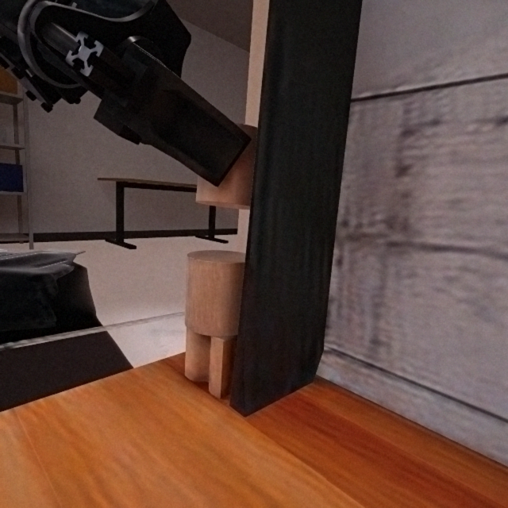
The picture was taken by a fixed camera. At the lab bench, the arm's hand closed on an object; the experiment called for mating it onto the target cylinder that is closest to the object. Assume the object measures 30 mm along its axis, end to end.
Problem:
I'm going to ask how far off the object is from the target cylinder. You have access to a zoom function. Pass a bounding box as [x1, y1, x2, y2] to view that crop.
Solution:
[150, 140, 290, 280]
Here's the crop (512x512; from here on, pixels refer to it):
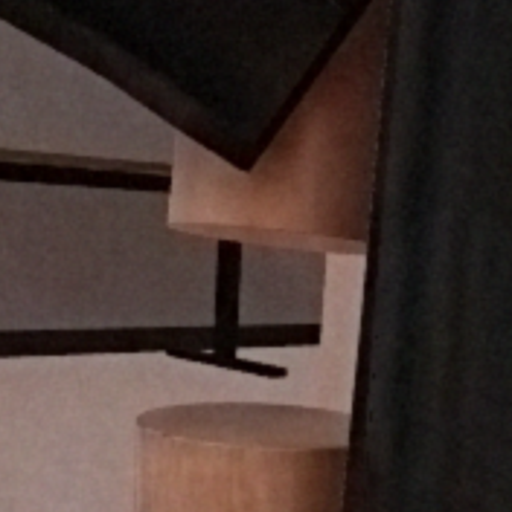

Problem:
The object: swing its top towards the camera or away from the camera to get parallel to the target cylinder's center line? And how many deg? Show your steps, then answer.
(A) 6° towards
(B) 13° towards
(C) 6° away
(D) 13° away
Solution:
If it were straight, the object would be seen about 88° from end-on
It's seen about 94° from end-on
Its top leans 94 - 88 = 6° away from the camera, so its bottom points towards the camera
Answer: A

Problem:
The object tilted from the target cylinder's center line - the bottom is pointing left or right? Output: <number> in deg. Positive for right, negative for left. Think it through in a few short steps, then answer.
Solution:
Bottom at (292, 241)
10 mm back along its center line: (302, 154)
If it were straight, that would be at (297, 153)
The difference has a component of 4.7 px right
At about 8.8 px/mm, that's 4.7 / 8.8 = 0.5 mm
Its top leans asin(0.5 / 10) = 3° that way, so its bottom points left
Answer: -3

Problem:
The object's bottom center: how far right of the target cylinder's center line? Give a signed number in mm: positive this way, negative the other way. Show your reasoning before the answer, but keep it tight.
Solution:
Bottom at (292, 241), target cylinder at (265, 422)
Gap along the axis ≈ 20.8 mm
Pushed straight on, it lands at (283, 418)
Its miss has a component of 17.9 px right
Scale that way ≈ 8.64 px/mm
Offset = 17.9 / 8.64 = 2.1 mm
Answer: 2.1

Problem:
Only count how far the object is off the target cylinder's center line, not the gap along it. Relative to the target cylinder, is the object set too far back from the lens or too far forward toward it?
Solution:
Too far back from the lens, 3.6 mm.
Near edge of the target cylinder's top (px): (262, 447)
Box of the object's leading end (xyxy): [167, 223, 416, 257]
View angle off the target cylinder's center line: 80°
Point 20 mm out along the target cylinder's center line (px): (274, 248)
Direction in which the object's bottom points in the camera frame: [-0.11, 0.99, 0.06]
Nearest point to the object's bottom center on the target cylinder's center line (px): (274, 241)
